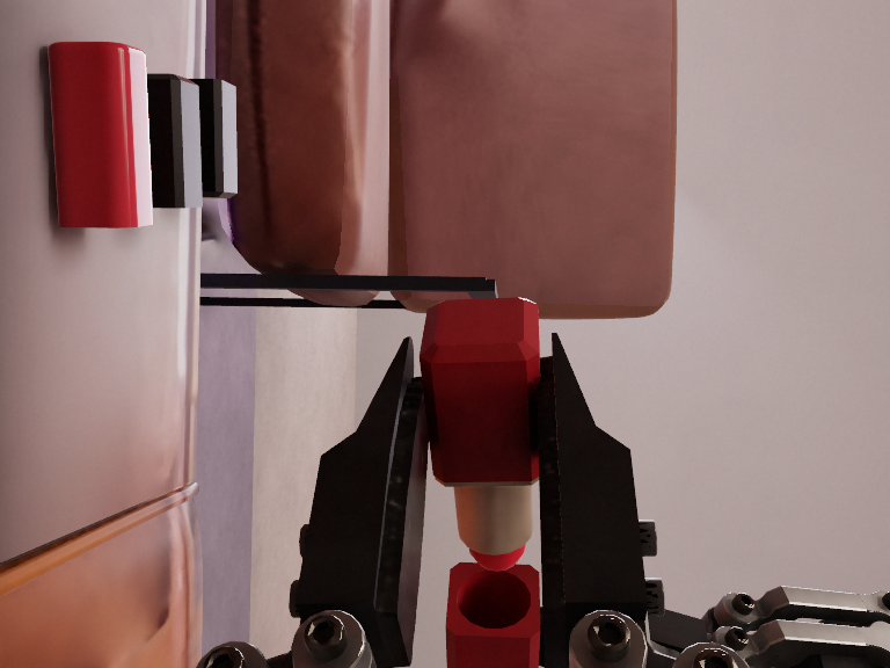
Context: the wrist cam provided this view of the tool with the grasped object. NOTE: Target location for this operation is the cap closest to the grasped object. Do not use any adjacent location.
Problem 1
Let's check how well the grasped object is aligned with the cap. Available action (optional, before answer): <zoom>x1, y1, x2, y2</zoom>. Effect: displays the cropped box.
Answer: <zoom>290, 258, 700, 668</zoom>
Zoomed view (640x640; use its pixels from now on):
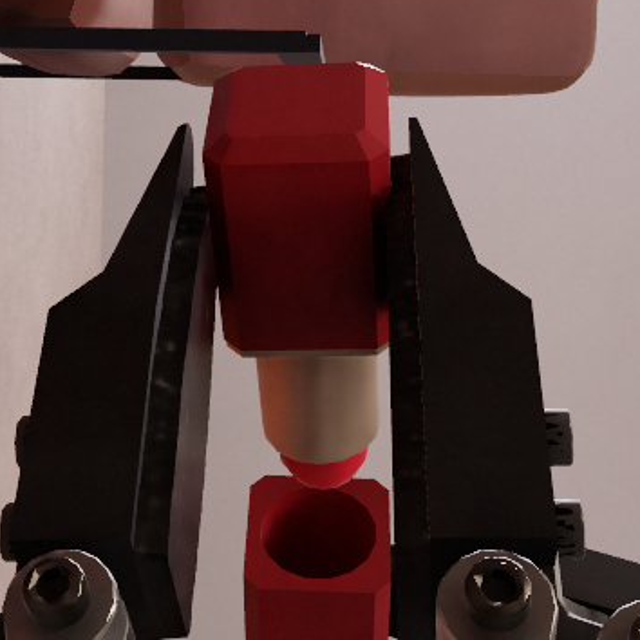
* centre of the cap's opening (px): (318, 531)
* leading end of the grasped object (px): (325, 472)
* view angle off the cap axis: 40°
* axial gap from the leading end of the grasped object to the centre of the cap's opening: 17.1 mm
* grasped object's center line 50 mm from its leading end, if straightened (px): (329, 173)
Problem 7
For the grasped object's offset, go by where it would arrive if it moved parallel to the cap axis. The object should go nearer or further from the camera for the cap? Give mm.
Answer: Further, 4.4 mm.
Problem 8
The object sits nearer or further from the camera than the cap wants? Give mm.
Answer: Nearer, 4.4 mm.
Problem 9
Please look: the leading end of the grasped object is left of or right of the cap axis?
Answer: right
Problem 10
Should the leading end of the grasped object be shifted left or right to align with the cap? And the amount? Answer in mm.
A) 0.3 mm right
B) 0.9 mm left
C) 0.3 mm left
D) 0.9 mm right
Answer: B
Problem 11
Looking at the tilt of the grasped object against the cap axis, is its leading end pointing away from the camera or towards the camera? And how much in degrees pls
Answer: towards, 2°
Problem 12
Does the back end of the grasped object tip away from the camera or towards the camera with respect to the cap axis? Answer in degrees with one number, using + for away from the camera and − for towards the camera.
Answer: +2
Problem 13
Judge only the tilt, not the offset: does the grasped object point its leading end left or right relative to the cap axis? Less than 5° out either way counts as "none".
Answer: none
